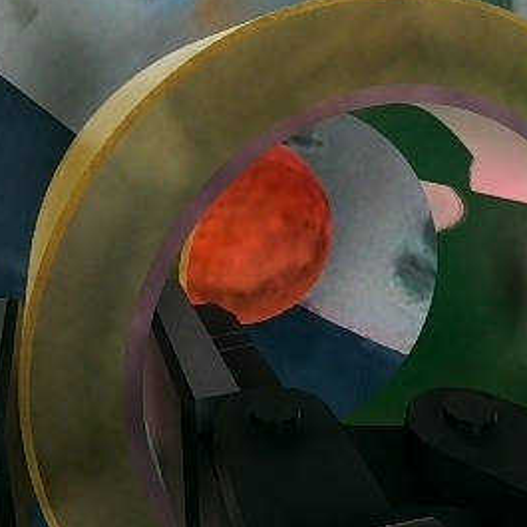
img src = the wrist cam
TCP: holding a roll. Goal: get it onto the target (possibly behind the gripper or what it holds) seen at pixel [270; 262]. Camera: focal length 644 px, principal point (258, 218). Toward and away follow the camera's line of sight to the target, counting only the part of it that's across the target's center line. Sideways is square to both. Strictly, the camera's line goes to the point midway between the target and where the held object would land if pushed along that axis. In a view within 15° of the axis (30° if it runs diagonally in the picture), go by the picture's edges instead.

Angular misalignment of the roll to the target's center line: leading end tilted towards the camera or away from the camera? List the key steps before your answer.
Leading end at (286, 278)
30 mm back along its center line: (347, 324)
If it were straight, that would be at (350, 347)
The difference has a component of 17.3 px towards the camera
At about 4.61 px/mm, that's 17.3 / 4.61 = 3.8 mm
Its rear end leans asin(3.8 / 30) = 7° that way, so its leading end points away from the camera
So: away
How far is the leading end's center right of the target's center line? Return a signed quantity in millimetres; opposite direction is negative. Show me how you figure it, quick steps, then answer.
Leading end at (286, 278), target at (270, 262)
Gap along the axis ≈ 9.6 mm
Pushed straight on, it lands at (270, 261)
Its miss has a component of 1.0 px right
Scale that way ≈ 4.41 px/mm
Offset = 1.0 / 4.41 = 0.2 mm
So: 0.2
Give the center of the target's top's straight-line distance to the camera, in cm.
14.6 cm
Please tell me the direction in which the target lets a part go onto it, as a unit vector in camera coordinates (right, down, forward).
[-0.33, -0.31, 0.89]
